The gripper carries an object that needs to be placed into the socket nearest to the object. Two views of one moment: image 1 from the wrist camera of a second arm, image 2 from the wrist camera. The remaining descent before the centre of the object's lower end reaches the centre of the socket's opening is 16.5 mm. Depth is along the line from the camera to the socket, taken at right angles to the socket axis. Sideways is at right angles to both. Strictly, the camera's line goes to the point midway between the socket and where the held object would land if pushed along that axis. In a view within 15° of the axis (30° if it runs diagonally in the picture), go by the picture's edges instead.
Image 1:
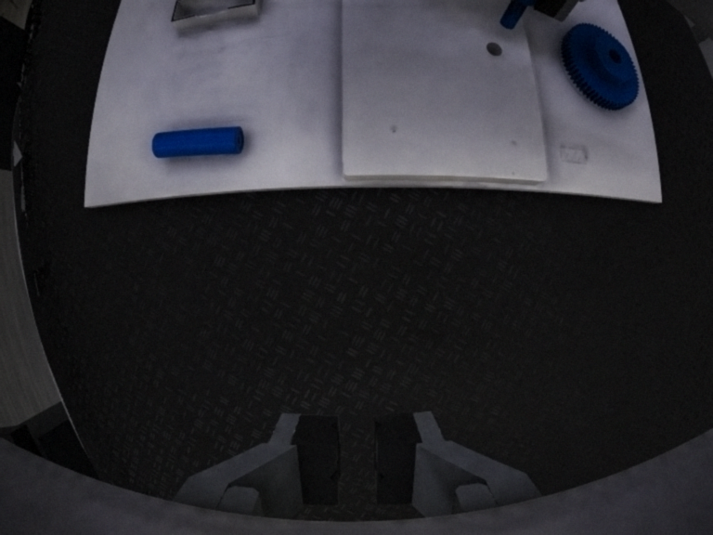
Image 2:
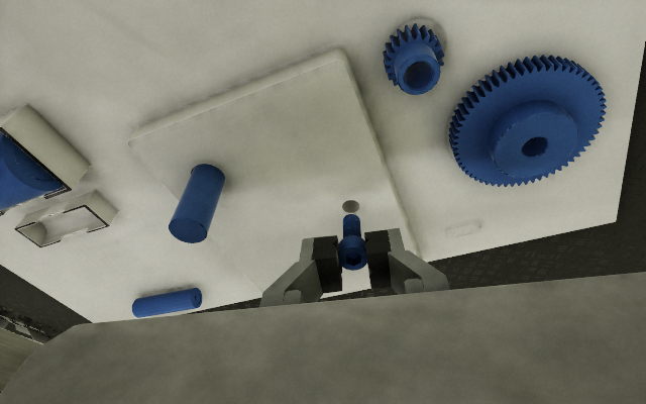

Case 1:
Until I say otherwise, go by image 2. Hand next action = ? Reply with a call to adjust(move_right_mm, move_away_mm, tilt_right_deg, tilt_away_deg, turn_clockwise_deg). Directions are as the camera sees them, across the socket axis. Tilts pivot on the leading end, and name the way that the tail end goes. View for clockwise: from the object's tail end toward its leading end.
adjust(0.0, 7.0, 0, 12, 0)
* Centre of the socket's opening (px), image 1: (494, 49)
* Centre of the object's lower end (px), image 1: (506, 24)
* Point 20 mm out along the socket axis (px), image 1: (507, 30)
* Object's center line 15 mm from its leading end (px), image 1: (518, 4)
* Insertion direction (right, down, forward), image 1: [0.00, -0.06, 1.00]
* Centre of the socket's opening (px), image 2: (351, 206)
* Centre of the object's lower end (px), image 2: (351, 220)
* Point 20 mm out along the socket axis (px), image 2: (352, 235)
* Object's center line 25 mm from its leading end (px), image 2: (353, 254)
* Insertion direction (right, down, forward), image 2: [0.03, -0.69, 0.73]
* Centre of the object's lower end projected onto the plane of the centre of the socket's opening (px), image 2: (350, 196)
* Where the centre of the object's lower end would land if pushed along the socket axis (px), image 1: (496, 40)

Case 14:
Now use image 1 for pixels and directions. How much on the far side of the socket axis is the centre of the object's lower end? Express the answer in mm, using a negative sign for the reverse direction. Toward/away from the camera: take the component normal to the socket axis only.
6.7

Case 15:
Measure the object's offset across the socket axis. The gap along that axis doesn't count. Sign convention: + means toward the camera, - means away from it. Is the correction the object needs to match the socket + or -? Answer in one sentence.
The correction is +.

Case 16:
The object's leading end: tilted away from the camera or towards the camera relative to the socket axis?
Towards
